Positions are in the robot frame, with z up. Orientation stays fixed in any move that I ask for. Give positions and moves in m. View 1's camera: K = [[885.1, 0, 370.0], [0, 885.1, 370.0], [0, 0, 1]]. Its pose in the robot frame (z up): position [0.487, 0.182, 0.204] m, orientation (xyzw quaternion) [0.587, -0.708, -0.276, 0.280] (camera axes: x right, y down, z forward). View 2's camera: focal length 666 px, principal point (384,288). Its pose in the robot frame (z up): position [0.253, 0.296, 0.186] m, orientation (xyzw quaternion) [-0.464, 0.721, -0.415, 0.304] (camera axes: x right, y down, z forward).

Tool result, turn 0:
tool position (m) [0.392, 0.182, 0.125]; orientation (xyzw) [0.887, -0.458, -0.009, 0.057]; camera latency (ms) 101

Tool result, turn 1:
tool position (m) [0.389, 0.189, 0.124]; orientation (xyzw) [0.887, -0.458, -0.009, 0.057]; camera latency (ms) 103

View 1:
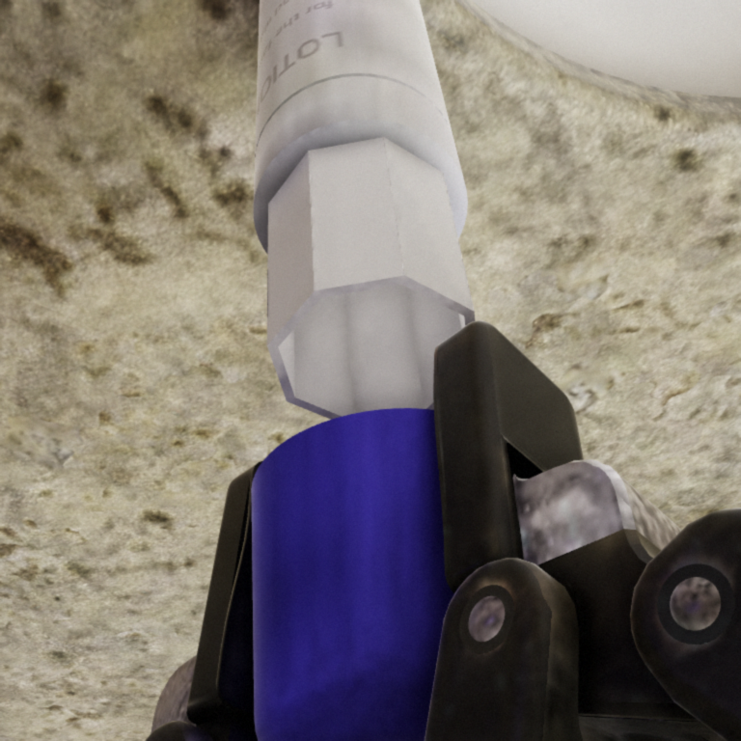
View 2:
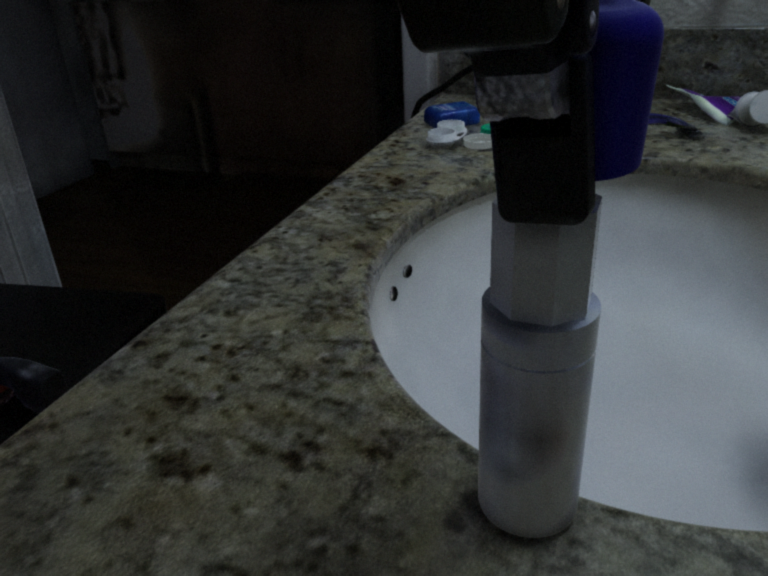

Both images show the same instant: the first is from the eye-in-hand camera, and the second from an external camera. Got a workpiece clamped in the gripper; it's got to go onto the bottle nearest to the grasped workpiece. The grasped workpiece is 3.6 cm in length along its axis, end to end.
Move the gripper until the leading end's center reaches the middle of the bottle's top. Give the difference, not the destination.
[0.009, -0.001, -0.016]
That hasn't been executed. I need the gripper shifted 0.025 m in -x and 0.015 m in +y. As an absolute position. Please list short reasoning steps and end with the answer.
Now at [0.389, 0.189, 0.124]
Move by [-0.025, 0.015, 0.000]
x: 0.389 - 0.025 = 0.364
y: 0.189 + 0.015 = 0.204
z: 0.124 + 0.000 = 0.124
Answer: [0.364, 0.204, 0.124]
